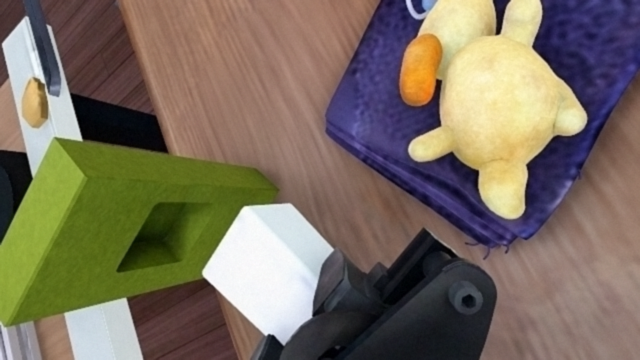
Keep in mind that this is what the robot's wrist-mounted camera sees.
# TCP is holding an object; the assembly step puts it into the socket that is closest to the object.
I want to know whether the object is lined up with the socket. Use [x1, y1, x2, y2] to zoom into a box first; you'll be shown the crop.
[80, 40, 400, 360]
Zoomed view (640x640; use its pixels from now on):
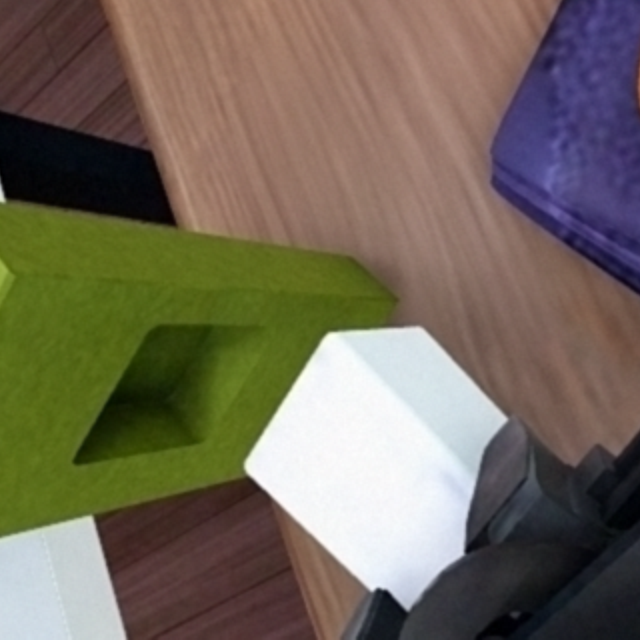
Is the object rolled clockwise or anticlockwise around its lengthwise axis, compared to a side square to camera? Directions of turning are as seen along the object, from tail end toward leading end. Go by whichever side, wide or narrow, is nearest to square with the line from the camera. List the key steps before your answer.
Across its leading end, its midline runs from (295, 451) to (378, 325)
Square to the camera, that would run from (272, 451) to (395, 332)
So it's rolled about 30° anticlockwise
Answer: Anticlockwise
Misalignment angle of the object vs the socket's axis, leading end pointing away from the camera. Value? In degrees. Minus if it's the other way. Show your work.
Leading end at (335, 390)
30 mm back along its center line: (437, 493)
If it were straight, that would be at (436, 493)
The difference has a component of 0.7 px further from the camera
At about 1.36 px/mm, that's 0.7 / 1.36 = 0.5 mm
Its tail end leans asin(0.5 / 30) = 1° that way, so its leading end points nearer to the camera
Answer: -1
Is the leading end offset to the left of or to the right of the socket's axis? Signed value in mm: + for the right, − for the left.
22.3
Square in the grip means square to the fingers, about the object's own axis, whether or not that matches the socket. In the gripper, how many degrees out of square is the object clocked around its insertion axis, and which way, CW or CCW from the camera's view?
8° CCW
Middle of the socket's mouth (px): (182, 390)
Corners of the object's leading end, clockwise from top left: (325, 328), (421, 322), (343, 438), (236, 468)
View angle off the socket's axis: 58°
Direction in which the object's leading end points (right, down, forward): [-0.71, -0.60, 0.36]
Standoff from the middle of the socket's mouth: 24.4 mm
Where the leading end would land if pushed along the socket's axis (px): (263, 317)
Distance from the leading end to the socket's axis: 22.4 mm
